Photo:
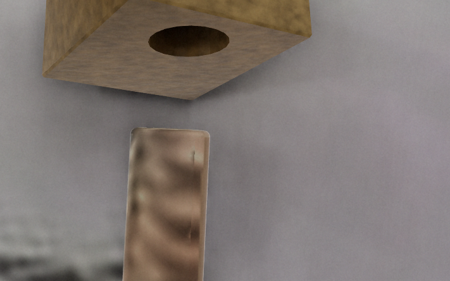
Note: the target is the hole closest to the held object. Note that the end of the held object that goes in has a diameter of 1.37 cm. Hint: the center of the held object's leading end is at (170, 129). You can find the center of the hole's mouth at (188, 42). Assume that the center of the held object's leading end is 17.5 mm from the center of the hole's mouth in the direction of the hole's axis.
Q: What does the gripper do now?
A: Swing the held object's tail end 4° to the right and 16° toward the viewer, pivoting on its leading end. Shift the held object 3.5 mm to the right and 3.0 mm away from the viewer. Then guide it straight in.

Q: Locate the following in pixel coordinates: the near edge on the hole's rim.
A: (189, 25)

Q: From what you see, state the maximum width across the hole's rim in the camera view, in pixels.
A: 81

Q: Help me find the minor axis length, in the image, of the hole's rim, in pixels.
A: 31

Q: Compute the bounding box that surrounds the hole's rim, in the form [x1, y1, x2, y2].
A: [148, 25, 229, 56]

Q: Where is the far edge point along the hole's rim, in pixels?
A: (188, 56)

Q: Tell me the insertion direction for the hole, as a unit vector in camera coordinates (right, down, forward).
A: [-0.03, -0.94, 0.33]

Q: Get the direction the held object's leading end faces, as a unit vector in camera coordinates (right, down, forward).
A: [0.05, -1.00, 0.06]

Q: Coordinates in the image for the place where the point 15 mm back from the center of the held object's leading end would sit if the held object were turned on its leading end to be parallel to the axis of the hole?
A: (171, 216)

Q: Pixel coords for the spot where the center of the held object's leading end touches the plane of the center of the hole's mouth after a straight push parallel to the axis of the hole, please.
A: (169, 36)
